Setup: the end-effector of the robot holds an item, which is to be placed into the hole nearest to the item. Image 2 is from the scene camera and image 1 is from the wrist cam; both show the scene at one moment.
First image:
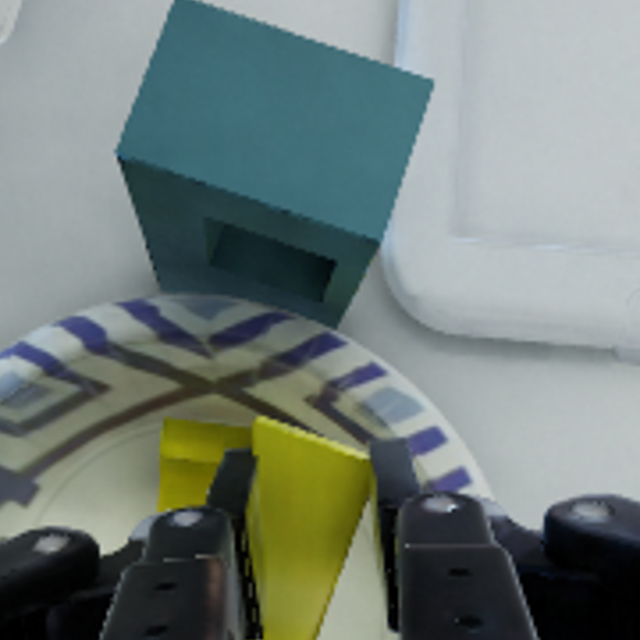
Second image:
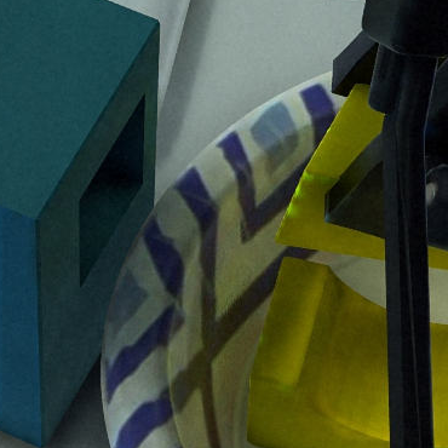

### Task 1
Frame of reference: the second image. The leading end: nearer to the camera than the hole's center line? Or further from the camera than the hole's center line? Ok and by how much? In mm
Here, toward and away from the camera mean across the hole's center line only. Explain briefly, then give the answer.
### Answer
The second image: leading end at (316, 159), hole at (112, 192)
The first image: leading end at (314, 437), hole at (267, 263)
Let g be the gap along the axis, d the offset away from the second image's camera, and s the offset downward in the second image
s ≈ -20.8 mm
In the second image it looks 33.9 mm out along the axis: 0.97 g + 0.25 d = 33.9
In the first image it looks 20.9 mm across the axis (right is positive): 0.59 d - 0.8 s = 20.9
Solving: g = 33.1 mm, d = 7.2 mm
So: further, 7.2 mm
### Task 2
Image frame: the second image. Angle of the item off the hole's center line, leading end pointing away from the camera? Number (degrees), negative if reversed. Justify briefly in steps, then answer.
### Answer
If it were straight, the item would be seen about 79° from end-on
It's seen about 87° from end-on
Its back end leans 87 - 79 = 8° further from the camera, so its leading end points nearer to the camera
So: -8
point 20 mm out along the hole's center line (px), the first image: (237, 349)
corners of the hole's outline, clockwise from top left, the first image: (203, 215), (337, 261), (321, 303), (208, 265)
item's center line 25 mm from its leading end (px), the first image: (273, 551)
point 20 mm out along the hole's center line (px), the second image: (205, 230)
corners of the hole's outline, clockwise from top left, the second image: (145, 92), (142, 183), (79, 289), (79, 200)
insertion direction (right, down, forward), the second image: [-0.89, -0.38, 0.25]
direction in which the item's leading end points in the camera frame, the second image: [-0.87, -0.48, 0.11]
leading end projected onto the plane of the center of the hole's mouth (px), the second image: (160, 96)
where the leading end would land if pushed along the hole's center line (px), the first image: (364, 287)
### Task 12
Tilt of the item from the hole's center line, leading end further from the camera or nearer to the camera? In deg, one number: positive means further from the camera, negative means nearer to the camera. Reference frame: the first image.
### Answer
-10
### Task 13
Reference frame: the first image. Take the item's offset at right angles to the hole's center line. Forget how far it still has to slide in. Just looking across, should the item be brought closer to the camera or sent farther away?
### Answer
farther away
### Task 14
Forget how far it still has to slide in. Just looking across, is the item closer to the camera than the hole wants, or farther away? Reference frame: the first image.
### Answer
closer
